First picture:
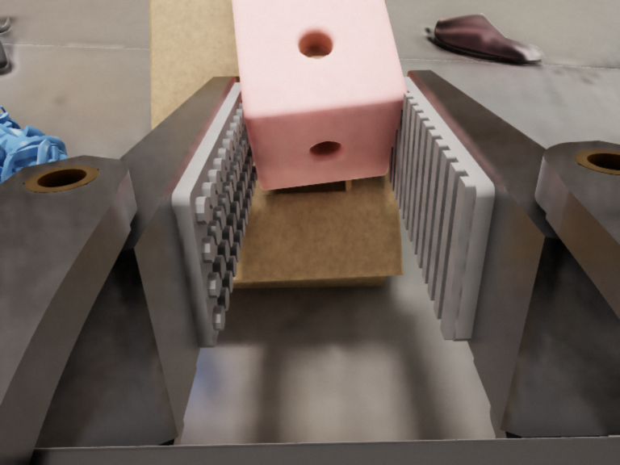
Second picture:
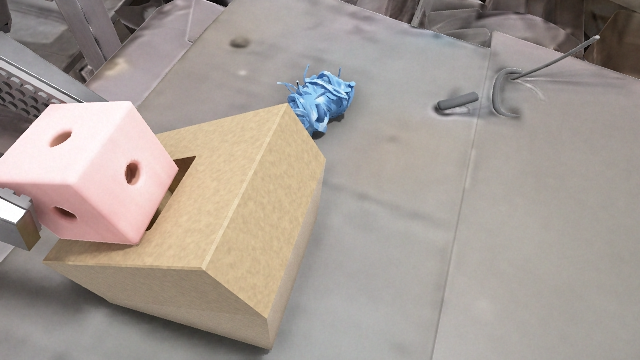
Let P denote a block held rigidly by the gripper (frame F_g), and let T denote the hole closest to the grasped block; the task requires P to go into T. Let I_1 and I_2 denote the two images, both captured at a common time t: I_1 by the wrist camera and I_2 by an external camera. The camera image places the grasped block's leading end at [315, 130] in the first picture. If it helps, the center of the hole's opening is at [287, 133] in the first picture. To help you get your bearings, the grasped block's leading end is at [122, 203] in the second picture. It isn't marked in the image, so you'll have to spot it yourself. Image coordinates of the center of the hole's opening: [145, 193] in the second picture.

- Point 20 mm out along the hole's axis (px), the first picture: [283, 105]
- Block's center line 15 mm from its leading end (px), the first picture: [315, 90]
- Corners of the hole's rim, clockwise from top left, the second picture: [142, 165], [197, 155], [149, 231], [93, 233]
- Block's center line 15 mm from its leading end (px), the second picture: [93, 172]
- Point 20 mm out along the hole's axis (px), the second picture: [97, 153]
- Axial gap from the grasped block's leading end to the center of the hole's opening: 4 mm
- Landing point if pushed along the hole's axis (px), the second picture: [132, 210]
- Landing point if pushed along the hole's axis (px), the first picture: [315, 135]
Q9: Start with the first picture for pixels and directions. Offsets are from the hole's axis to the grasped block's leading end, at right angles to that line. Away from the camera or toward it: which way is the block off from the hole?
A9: toward
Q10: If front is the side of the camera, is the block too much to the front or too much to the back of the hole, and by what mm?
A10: Too much to the front, 1 mm.
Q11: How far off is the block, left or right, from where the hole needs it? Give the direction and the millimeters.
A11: 7 mm right
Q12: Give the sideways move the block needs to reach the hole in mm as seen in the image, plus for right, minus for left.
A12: -7 mm
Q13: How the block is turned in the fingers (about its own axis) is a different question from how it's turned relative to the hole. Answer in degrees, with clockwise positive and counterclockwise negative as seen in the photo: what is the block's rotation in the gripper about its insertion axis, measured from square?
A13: -7°
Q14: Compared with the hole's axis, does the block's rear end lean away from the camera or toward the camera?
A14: Away
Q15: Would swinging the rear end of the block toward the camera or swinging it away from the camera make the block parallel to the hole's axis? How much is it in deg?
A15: 16 deg toward
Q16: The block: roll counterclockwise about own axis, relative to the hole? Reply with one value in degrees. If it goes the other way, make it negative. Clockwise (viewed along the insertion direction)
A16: 5
